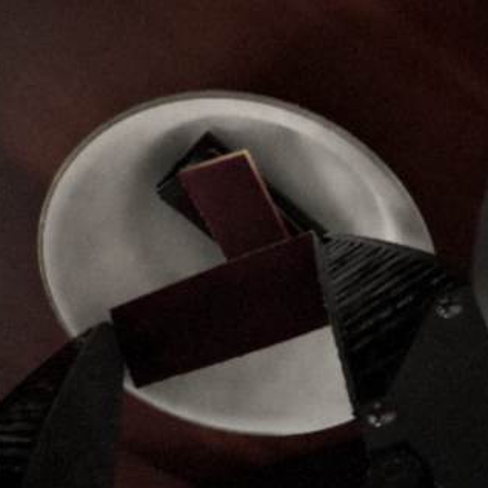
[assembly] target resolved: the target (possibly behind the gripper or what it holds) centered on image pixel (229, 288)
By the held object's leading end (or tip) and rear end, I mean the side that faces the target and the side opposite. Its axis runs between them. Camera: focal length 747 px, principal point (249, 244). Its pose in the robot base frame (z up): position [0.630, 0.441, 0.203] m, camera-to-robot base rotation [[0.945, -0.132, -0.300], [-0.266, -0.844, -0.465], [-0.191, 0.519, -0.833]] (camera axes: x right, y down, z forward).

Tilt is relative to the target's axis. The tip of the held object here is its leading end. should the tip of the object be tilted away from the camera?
no

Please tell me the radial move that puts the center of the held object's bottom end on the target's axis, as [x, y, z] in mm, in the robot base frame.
[-0.7, 0.6, 0.0]

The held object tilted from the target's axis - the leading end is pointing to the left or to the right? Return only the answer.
Right

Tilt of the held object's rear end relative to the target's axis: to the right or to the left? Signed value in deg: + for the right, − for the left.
-9

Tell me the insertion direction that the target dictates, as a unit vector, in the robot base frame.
[0.00, 0.00, -1.00]

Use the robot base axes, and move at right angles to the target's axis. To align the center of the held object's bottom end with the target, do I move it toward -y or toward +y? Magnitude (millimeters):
0.6 mm +y

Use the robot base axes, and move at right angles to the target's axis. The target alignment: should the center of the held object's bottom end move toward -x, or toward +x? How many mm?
0.7 mm -x

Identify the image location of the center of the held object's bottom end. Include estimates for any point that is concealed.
(224, 312)

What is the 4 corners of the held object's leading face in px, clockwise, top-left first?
(107, 306), (314, 229), (347, 319), (139, 390)

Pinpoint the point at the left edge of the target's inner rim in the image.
(53, 222)

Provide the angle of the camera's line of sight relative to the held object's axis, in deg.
16

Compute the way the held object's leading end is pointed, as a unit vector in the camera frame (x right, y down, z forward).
[0.19, -0.06, 0.98]

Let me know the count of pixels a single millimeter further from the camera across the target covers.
2.9

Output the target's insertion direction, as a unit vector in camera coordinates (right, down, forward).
[0.19, -0.52, 0.83]

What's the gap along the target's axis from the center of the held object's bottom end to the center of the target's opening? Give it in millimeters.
10.5 mm

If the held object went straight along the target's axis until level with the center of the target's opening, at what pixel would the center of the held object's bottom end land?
(232, 289)
